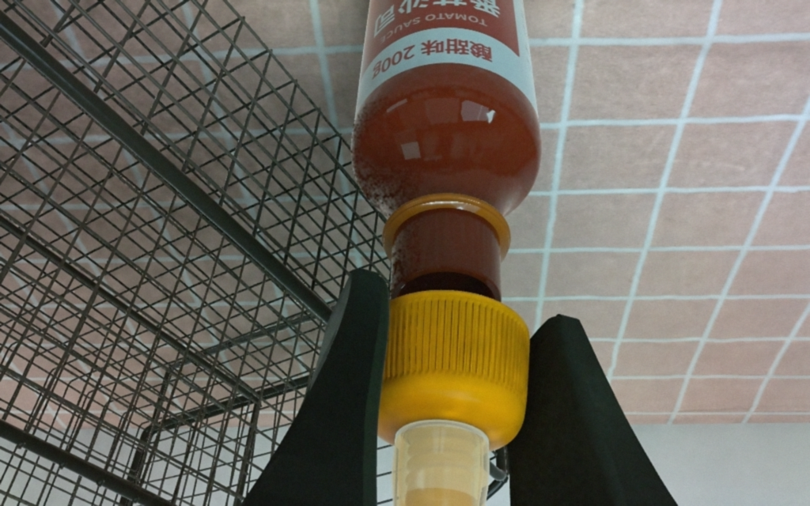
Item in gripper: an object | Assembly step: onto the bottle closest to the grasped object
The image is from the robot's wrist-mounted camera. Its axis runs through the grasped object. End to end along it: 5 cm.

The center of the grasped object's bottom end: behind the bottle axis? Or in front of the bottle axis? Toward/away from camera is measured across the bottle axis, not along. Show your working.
Leading end at [447, 334], bottle at [445, 303]
Gap along the axis ≈ 12.3 mm
Pushed straight on, it lands at [447, 286]
Its miss has a component of 17.1 px toward the viewer
Scale that way ≈ 2.89 px/mm
Offset = 17.1 / 2.89 = 5.9 mm
So: In front

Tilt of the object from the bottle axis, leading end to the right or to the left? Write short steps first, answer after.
Leading end at [447, 334]
30 mm back along its center line: [440, 483]
If it were straight, that would be at [447, 478]
The difference has a component of 6.3 px to the left
At about 5.81 px/mm, that's 6.3 / 5.81 = 1.1 mm
Its rear end leans asin(1.1 / 30) = 2° that way, so its leading end points to the right
So: Right

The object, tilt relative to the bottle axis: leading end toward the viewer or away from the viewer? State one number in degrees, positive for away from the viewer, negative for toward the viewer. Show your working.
If it were straight, the object would be seen about 55° from end-on
It's seen about 59° from end-on
Its rear end leans 59 - 55 = 4° away from the viewer, so its leading end points toward the viewer
So: -4
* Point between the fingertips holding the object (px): [450, 327]
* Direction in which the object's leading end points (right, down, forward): [0.07, -0.80, 0.60]
